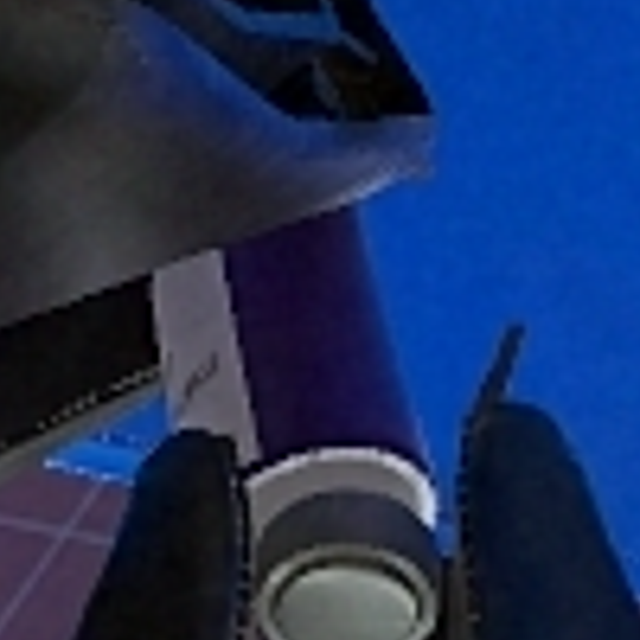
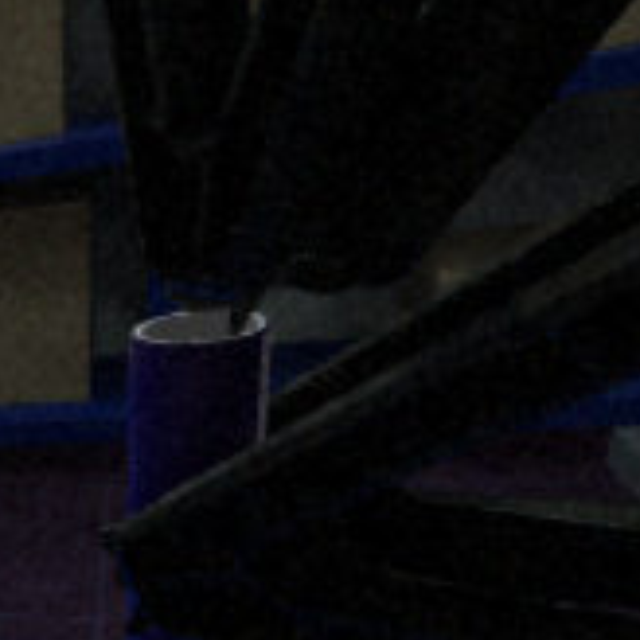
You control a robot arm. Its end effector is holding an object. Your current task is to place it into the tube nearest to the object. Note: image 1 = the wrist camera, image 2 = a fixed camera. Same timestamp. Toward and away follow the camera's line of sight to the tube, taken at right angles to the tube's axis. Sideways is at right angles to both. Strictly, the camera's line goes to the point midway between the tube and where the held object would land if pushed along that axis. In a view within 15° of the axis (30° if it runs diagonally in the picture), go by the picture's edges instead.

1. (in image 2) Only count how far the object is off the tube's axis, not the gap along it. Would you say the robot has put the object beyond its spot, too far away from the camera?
No
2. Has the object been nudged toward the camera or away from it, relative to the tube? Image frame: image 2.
Toward it
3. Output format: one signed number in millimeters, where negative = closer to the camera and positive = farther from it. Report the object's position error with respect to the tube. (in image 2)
-5
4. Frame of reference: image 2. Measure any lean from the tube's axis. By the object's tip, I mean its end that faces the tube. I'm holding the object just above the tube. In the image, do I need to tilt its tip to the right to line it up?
Yes
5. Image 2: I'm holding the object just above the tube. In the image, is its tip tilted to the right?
No
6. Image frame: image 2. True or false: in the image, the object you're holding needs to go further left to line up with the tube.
True
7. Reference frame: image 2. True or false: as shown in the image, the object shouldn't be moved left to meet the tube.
False
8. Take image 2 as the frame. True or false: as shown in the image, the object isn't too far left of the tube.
True
